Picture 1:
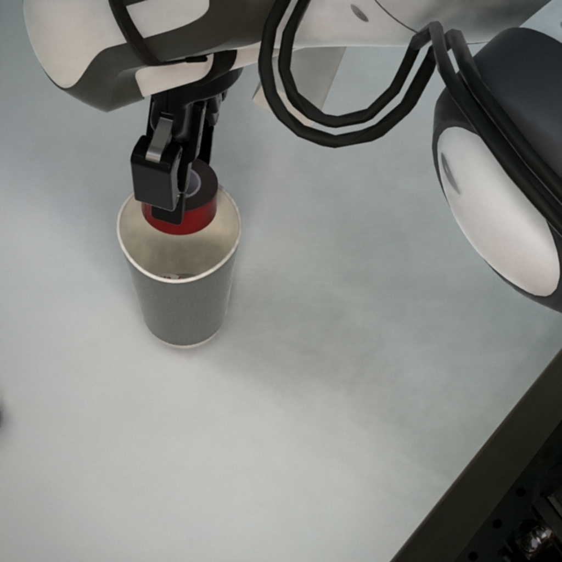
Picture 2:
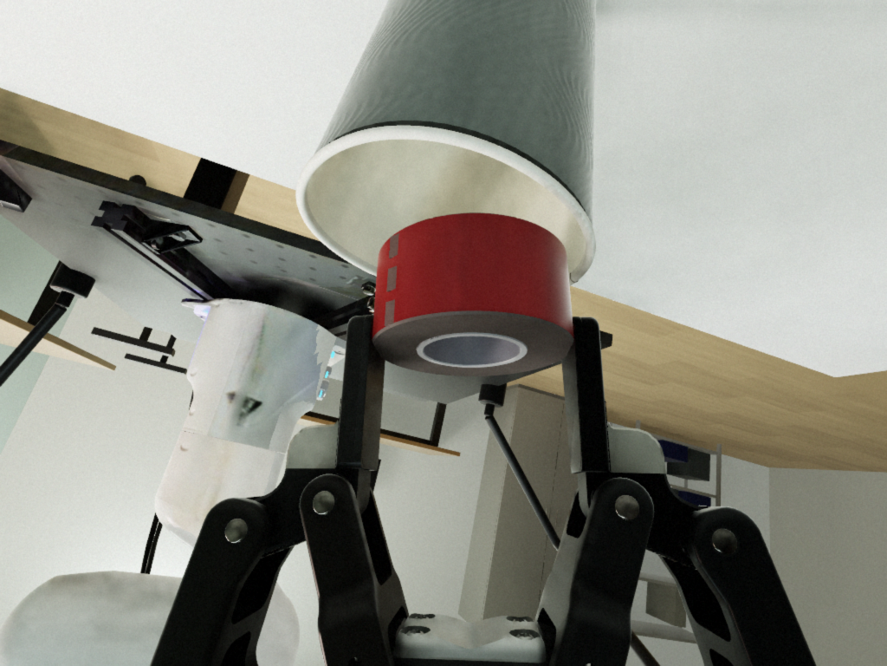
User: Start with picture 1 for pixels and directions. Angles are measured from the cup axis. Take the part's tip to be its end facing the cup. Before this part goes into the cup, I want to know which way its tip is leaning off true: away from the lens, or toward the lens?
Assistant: Toward the lens
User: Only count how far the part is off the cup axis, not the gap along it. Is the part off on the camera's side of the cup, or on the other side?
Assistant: the other side
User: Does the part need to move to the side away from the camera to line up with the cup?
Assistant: No
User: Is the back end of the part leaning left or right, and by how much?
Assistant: Right, 3°
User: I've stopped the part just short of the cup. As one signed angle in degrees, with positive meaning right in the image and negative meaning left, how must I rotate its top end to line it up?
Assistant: -3°
